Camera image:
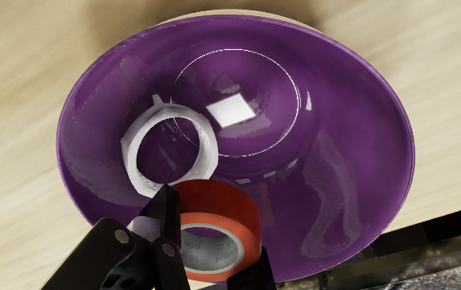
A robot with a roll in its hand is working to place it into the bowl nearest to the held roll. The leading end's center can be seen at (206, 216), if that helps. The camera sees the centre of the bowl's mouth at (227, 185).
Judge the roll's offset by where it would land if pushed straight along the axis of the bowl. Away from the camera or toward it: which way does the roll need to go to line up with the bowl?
toward
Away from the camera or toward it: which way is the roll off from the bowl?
away
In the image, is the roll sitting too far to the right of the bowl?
No
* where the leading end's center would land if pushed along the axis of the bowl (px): (206, 213)
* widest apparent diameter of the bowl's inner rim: 352 px
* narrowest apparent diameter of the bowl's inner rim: 262 px
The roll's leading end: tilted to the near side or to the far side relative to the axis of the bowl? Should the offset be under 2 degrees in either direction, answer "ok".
ok
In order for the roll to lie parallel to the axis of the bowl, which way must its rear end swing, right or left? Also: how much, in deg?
0 degrees
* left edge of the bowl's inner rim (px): (61, 168)
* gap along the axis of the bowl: 1.7 mm
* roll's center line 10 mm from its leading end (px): (204, 233)
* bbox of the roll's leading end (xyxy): [153, 178, 259, 249]
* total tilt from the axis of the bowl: 1 degree
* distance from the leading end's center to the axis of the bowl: 21.7 mm
